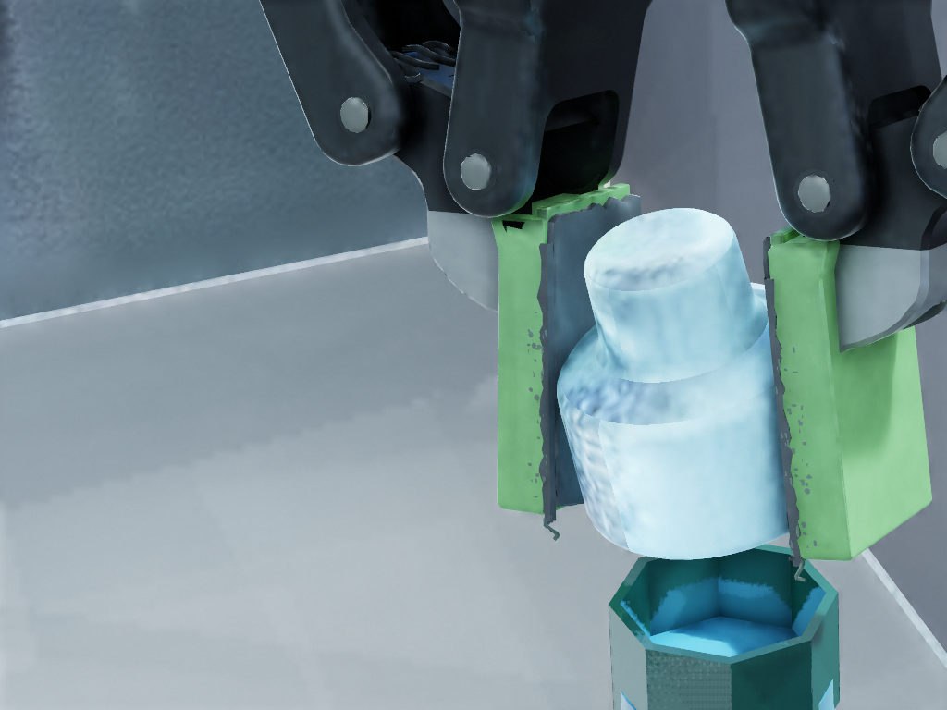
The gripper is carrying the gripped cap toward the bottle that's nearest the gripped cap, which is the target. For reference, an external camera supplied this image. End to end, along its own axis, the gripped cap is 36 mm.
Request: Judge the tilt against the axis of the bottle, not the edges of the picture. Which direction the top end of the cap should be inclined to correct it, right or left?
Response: It should be inclined to the right.

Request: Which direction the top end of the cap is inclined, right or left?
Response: It is inclined to the left.

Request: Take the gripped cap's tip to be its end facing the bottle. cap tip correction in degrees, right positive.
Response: -11

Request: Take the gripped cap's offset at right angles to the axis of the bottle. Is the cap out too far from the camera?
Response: Yes

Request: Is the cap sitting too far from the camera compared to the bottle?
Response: Yes
